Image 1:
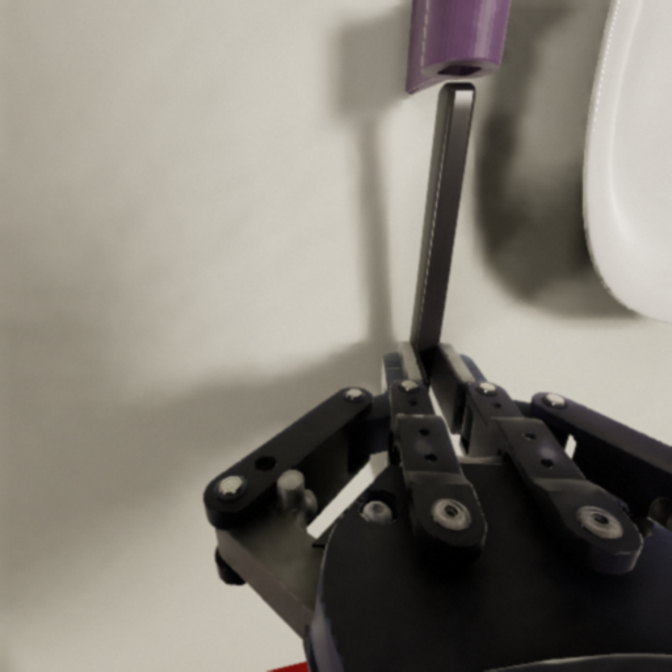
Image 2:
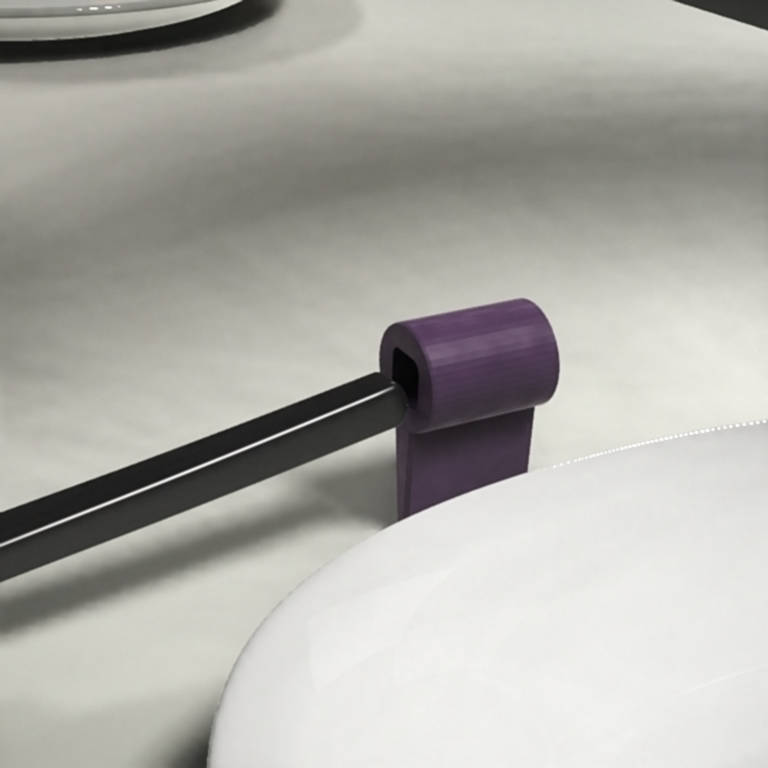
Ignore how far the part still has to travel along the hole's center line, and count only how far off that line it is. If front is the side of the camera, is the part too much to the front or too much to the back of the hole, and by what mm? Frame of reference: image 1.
Too much to the back, 2.8 mm.

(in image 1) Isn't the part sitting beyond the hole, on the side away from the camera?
Yes

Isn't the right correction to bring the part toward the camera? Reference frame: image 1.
Yes

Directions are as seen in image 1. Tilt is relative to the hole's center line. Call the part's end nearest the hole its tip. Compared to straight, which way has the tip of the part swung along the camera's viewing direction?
Toward the camera
